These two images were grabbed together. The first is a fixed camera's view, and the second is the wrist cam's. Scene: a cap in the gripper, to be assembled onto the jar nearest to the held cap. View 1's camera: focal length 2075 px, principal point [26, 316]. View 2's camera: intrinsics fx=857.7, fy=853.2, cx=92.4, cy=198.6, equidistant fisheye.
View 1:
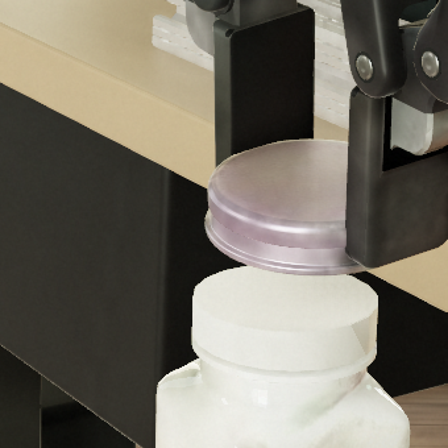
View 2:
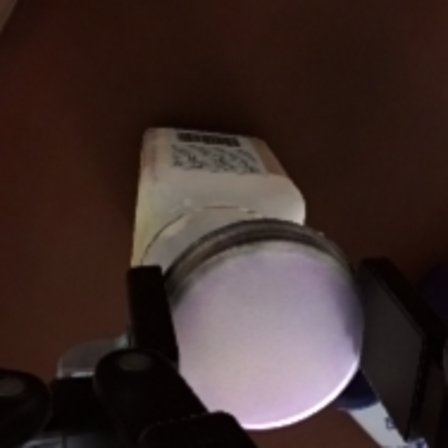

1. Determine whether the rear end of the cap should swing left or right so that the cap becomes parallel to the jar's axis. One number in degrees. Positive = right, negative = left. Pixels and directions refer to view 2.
-2
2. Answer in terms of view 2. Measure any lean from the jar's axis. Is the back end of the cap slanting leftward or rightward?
It slants rightward.
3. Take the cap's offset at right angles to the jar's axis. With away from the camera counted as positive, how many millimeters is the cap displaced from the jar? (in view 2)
-0.7 mm
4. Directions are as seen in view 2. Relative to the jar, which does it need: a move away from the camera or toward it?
away
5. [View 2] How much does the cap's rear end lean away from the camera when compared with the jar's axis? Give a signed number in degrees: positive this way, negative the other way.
6
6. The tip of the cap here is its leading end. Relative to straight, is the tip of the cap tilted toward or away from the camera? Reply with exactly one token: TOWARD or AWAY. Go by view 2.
TOWARD
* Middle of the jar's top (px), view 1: [285, 296]
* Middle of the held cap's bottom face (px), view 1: [313, 227]
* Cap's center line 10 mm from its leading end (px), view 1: [313, 183]
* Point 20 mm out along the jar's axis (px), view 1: [289, 206]
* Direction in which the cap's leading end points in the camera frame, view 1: [0.06, 0.88, 0.47]
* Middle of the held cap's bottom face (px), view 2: [256, 317]
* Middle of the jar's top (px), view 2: [223, 299]
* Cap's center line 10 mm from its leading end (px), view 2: [265, 340]
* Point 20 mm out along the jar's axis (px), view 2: [230, 334]
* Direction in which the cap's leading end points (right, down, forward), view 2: [-0.01, -0.33, 0.94]
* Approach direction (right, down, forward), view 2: [0.06, -0.24, 0.97]
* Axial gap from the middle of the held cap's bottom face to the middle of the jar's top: 16.6 mm
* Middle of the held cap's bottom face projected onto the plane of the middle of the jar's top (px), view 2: [248, 290]
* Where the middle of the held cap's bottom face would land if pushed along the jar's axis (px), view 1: [310, 302]
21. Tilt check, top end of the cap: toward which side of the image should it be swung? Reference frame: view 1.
Right
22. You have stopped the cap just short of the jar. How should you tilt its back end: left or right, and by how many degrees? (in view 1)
Right, 2°
